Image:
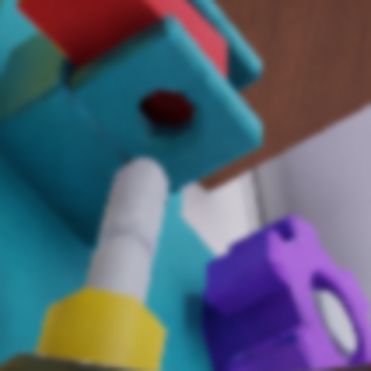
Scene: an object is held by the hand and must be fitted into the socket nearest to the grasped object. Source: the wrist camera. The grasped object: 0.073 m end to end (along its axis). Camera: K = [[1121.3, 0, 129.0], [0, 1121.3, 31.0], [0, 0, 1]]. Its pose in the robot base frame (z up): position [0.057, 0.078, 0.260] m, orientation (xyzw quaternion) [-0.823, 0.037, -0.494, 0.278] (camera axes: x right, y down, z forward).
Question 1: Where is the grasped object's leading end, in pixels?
x=144, y=170
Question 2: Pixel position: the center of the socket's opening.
x=166, y=118
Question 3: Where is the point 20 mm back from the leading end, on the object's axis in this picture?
x=123, y=258
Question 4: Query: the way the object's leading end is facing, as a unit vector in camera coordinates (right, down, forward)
[0.16, -0.50, 0.85]
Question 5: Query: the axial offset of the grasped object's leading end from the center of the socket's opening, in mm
20
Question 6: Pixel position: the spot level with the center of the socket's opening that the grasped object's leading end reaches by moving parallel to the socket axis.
x=155, y=101
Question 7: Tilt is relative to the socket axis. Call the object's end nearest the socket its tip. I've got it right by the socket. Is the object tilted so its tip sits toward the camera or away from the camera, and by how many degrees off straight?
Tip toward the camera, 2°
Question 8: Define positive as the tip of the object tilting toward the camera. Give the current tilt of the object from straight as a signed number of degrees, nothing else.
2
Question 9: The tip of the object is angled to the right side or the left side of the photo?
It is angled to the right side.
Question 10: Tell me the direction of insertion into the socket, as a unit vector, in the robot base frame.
[0.68, 0.74, 0.01]
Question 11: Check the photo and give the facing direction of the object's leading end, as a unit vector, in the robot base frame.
[0.69, 0.72, 0.07]
